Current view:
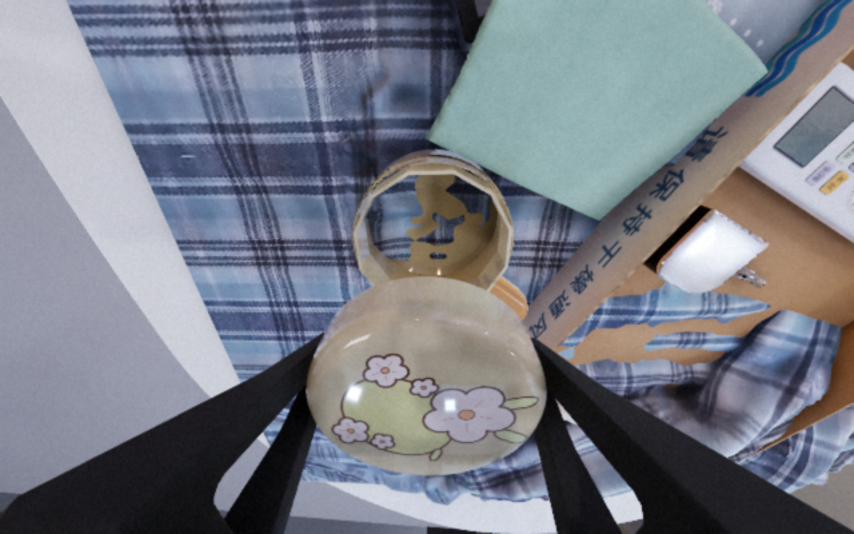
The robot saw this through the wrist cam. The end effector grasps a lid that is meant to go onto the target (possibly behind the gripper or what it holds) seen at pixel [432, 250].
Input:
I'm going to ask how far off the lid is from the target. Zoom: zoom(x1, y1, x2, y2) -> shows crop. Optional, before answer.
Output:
zoom(200, 20, 640, 460)
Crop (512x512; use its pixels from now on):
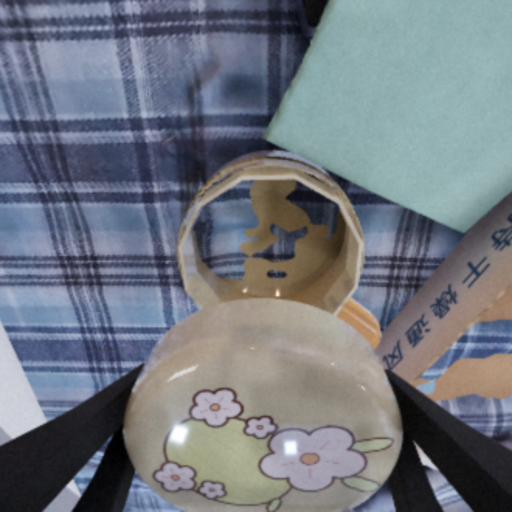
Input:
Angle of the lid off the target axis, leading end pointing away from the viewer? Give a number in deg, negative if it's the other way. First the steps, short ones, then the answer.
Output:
Leading end at (263, 402)
20 mm back along its center line: (261, 462)
If it were straight, that would be at (261, 463)
The difference has a component of 0.6 px toward the viewer
At about 2.42 px/mm, that's 0.6 / 2.42 = 0.2 mm
Its back end leans asin(0.2 / 20) = 1° that way, so its leading end points away from the viewer
=> 1
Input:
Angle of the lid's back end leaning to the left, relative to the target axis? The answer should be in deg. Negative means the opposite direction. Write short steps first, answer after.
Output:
Leading end at (263, 402)
20 mm back along its center line: (261, 462)
If it were straight, that would be at (261, 463)
The difference has a component of 0.1 px to the right
At about 3.88 px/mm, that's 0.1 / 3.88 = 0.0 mm
Its back end leans asin(0.0 / 20) = 0° that way
=> 0
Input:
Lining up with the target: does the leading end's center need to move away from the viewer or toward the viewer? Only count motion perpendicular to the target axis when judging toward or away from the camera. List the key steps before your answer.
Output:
Leading end at (263, 402), target at (270, 267)
Gap along the axis ≈ 39.6 mm
Pushed straight on, it lands at (265, 327)
Its miss has a component of 59.6 px away from the viewer
Scale that way ≈ 2.19 px/mm
Offset = 59.6 / 2.19 = 27.2 mm
=> Toward
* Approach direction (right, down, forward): [0.02, -0.48, 0.88]
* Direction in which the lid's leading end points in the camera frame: [0.02, -0.47, 0.88]
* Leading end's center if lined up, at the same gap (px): (269, 331)
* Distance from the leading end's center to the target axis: 27.3 mm
